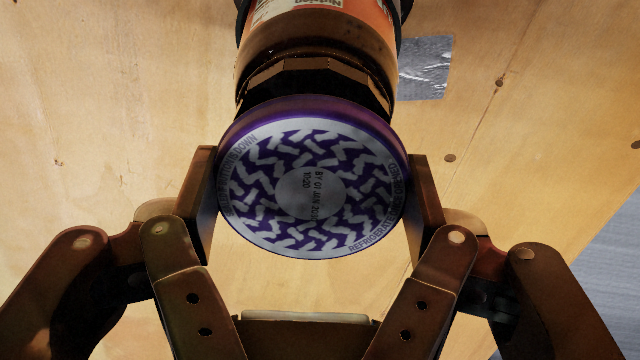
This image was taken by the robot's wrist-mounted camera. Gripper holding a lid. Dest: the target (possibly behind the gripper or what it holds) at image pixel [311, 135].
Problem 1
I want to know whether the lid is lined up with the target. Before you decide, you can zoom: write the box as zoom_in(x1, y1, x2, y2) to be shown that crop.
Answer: zoom_in(180, 20, 510, 350)
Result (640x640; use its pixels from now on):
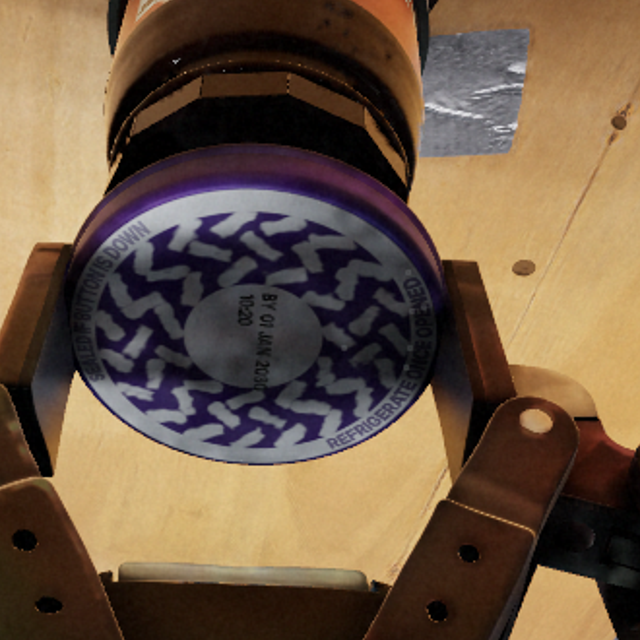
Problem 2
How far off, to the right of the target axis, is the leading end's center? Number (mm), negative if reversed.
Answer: +1.0
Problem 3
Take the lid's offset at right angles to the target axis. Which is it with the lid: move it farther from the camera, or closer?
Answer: Move it farther from the camera, 2.4 mm.
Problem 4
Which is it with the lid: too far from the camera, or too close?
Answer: Too close to the camera, 2.4 mm.
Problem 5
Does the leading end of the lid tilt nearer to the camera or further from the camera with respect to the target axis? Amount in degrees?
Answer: Further, 4°
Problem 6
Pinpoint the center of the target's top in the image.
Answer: [255, 223]
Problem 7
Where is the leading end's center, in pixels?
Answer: [255, 305]
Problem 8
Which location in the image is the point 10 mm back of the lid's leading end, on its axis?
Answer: [252, 343]
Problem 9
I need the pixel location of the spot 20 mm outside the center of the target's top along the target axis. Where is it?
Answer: [250, 293]
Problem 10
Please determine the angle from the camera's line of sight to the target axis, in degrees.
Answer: 40°
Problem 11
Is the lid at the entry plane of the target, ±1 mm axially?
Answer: No
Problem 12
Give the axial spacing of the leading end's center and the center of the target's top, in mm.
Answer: 25.5 mm
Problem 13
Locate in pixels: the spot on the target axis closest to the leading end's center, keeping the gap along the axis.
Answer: [248, 314]
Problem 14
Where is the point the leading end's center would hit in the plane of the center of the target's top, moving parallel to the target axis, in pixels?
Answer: [261, 214]
